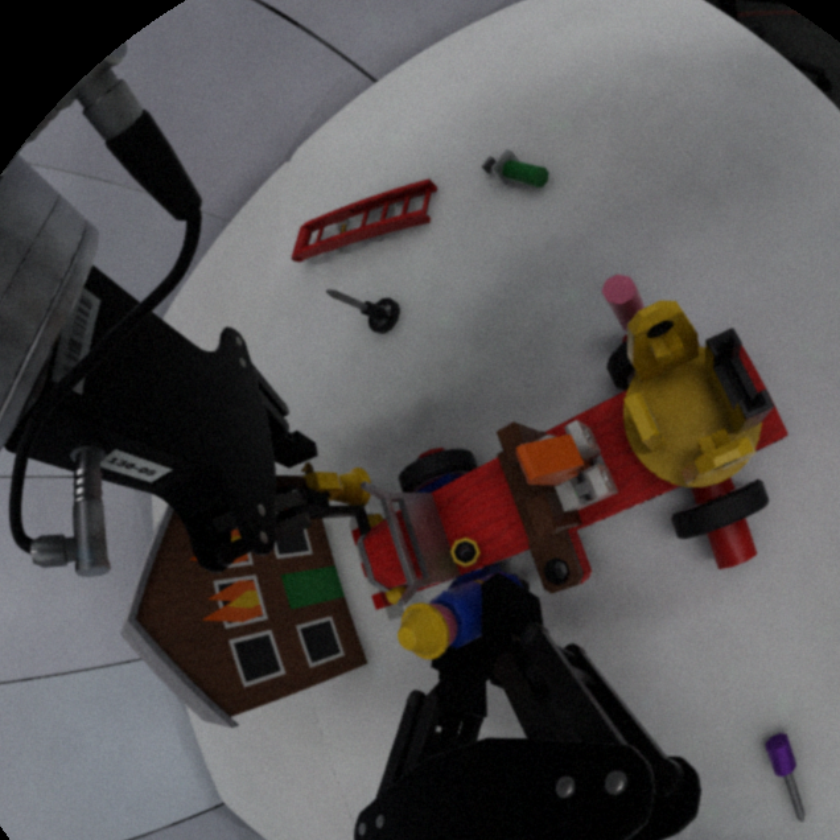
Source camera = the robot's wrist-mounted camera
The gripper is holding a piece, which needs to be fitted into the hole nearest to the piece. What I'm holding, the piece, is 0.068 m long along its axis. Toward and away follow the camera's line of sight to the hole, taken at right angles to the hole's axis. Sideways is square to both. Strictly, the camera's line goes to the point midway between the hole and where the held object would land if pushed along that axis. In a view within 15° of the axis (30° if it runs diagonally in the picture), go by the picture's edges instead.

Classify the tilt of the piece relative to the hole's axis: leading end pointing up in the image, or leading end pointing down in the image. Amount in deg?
Down, 0.5 degrees
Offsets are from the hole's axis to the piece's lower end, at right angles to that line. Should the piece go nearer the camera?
Yes
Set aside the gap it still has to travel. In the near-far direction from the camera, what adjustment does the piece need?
Move it nearer the camera.
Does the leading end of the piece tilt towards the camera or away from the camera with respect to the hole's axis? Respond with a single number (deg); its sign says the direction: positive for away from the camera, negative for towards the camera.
-0.4
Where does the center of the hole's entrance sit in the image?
(556,571)
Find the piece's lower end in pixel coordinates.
(524,586)
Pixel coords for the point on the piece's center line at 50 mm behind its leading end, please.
(448,620)
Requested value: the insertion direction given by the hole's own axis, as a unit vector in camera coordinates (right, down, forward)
[0.51, -0.02, 0.86]
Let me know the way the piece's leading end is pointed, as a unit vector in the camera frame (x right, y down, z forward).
[0.52, -0.01, 0.86]
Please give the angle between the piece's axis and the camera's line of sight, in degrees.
27.9 degrees
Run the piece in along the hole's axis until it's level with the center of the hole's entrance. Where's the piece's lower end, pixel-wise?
(552,571)
